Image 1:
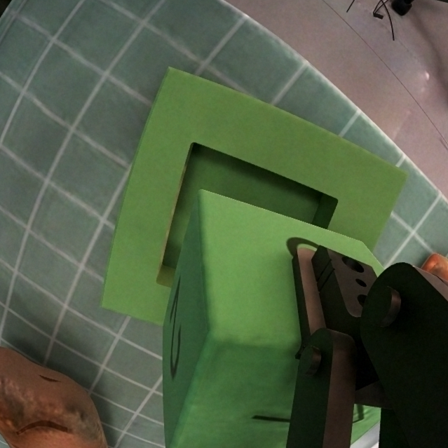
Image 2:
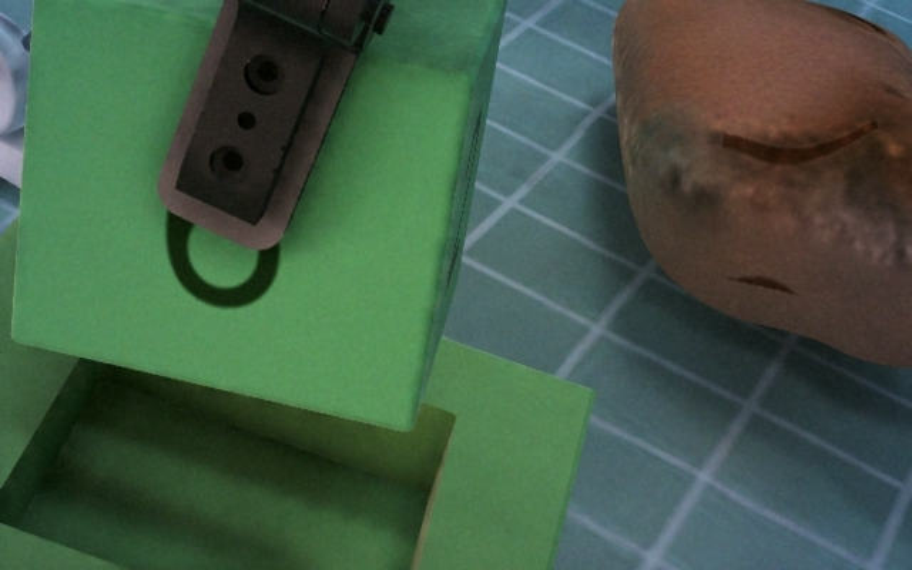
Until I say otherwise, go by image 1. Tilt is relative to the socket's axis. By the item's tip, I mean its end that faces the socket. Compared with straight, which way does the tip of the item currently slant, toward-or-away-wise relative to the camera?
Toward the camera
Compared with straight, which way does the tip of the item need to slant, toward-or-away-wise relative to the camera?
Away from the camera
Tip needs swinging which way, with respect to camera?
Away from the camera.
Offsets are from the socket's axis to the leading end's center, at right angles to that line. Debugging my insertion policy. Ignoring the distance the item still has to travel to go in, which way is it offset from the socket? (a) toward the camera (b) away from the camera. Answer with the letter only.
b
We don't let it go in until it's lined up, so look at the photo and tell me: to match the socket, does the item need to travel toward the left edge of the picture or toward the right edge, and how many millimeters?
Toward the left edge, 0.7 mm
